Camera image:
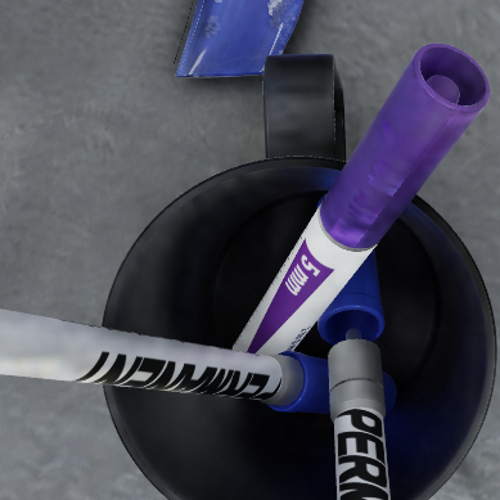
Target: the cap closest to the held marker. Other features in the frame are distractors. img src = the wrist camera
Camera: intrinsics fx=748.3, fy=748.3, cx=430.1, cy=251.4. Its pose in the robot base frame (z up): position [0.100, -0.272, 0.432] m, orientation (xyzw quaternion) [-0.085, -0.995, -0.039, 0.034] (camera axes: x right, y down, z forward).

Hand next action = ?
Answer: It's lined up and straight, so push it straight in.
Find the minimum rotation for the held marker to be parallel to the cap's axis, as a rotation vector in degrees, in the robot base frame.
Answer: [1, -1, 0]
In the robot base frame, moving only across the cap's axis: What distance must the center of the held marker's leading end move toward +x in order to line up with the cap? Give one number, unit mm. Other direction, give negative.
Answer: 0.2
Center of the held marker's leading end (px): (352, 329)
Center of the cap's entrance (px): (351, 327)
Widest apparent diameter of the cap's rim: 56 px
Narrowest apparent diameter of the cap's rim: 36 px
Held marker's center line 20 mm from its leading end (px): (357, 396)
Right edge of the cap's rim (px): (380, 325)
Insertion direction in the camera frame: [-0.13, -0.70, 0.70]
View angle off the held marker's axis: 51.8 degrees
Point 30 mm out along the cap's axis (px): (359, 430)
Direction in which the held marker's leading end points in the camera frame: [-0.12, -0.72, 0.69]
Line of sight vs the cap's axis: 50.7 degrees
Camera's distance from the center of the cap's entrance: 19.2 cm
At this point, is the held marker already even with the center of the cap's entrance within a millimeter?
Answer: Yes
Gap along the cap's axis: 0.6 mm
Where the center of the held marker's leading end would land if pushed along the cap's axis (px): (352, 327)
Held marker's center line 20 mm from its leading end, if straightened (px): (358, 395)
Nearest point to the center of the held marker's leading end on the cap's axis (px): (351, 329)
